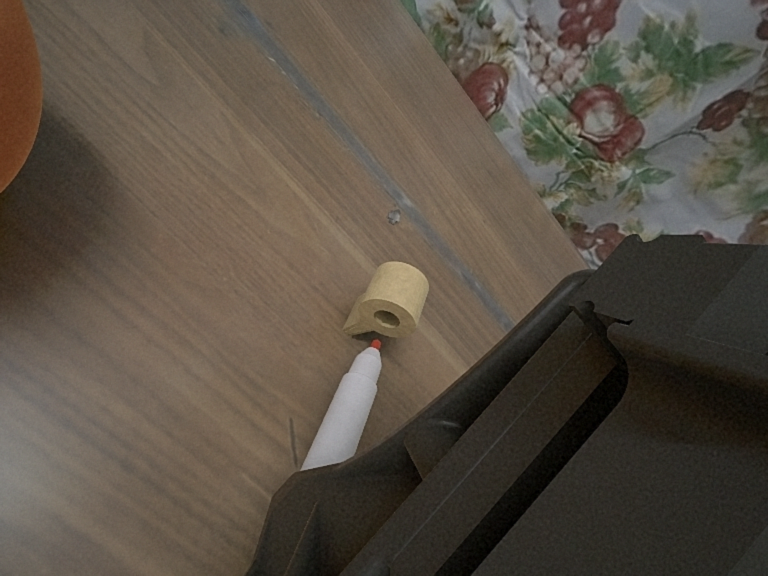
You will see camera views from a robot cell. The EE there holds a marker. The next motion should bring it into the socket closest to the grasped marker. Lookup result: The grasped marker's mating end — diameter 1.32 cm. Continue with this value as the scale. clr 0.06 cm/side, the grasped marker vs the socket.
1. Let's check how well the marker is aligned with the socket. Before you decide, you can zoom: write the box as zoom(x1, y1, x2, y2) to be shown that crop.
zoom(270, 290, 460, 480)
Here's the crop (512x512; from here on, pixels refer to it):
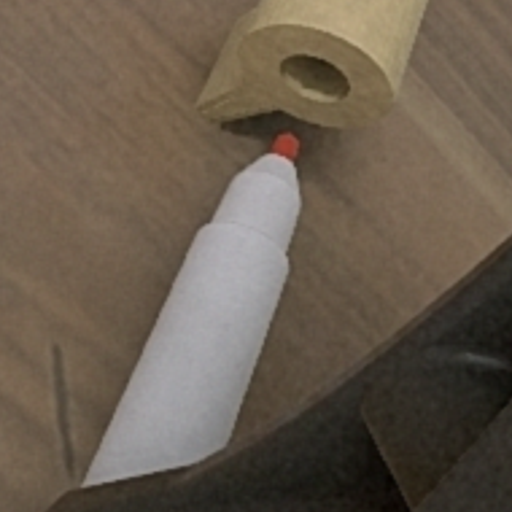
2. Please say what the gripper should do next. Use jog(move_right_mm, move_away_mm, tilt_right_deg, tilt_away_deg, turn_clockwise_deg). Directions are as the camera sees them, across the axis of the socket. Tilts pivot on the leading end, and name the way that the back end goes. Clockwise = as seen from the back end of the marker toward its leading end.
jog(0.2, -2.2, 0, 9, 0)
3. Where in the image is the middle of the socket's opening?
(314, 78)
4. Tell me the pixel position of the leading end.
(290, 134)
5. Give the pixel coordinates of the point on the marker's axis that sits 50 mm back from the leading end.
(190, 379)
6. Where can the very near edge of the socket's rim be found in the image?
(322, 59)
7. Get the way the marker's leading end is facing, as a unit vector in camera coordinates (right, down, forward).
[0.28, -0.62, 0.73]
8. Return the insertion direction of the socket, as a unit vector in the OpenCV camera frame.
[0.32, -0.72, 0.62]
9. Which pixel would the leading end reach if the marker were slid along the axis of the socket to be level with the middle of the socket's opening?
(311, 84)
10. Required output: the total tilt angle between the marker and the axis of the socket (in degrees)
9°
